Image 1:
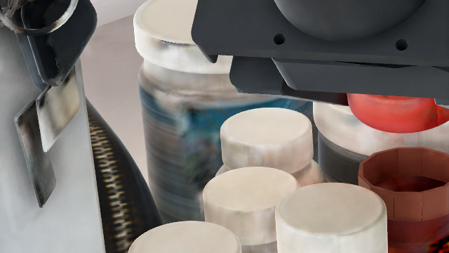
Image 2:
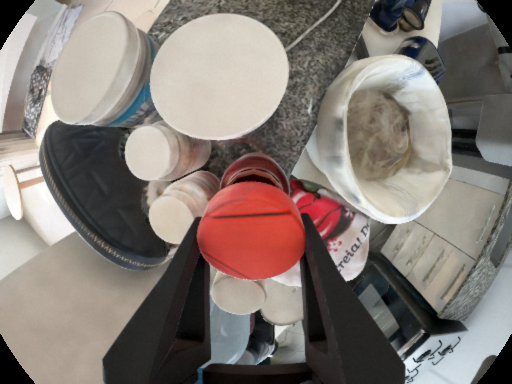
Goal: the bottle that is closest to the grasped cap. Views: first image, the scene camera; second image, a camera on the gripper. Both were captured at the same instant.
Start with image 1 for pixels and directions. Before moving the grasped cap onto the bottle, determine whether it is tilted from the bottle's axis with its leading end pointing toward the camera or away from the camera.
away
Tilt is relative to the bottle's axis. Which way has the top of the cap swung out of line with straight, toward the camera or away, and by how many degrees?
Toward the camera, 14°
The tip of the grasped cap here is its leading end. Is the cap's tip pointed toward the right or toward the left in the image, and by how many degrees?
Toward the right, 4°
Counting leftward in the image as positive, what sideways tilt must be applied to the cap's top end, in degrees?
-4°
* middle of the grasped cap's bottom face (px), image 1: [408, 96]
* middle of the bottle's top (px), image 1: [409, 169]
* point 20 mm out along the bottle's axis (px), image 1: [408, 124]
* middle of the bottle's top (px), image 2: [253, 204]
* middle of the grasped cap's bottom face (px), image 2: [252, 225]
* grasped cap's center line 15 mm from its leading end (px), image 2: [251, 246]
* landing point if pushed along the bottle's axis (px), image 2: [253, 204]
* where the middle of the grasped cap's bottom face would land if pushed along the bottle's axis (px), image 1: [409, 170]
